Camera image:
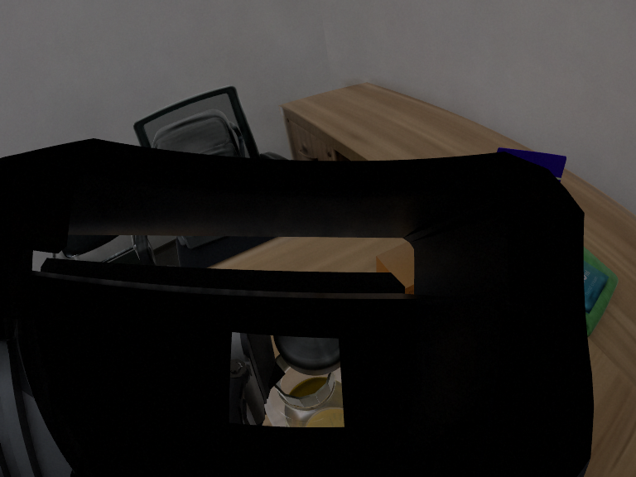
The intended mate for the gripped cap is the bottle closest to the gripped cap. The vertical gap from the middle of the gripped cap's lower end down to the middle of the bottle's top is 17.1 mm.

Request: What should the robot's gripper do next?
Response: Swing the gripped cap's tail end 13° away from the viewer, pivoting on its leading end. Move the gripped cap 14.1 mm to the left and 6.8 mm toward the viewer. Then push it straight on.

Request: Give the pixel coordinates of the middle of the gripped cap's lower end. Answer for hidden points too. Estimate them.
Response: (315, 338)

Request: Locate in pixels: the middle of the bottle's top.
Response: (300, 370)

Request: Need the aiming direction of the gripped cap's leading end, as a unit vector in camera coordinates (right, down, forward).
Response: [0.05, 0.57, 0.82]

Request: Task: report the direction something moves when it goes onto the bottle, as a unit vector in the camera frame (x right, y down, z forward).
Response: [0.14, 0.73, 0.67]

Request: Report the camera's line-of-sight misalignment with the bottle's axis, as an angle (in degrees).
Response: 26°

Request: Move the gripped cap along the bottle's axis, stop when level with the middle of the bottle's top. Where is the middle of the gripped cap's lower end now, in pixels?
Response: (319, 352)
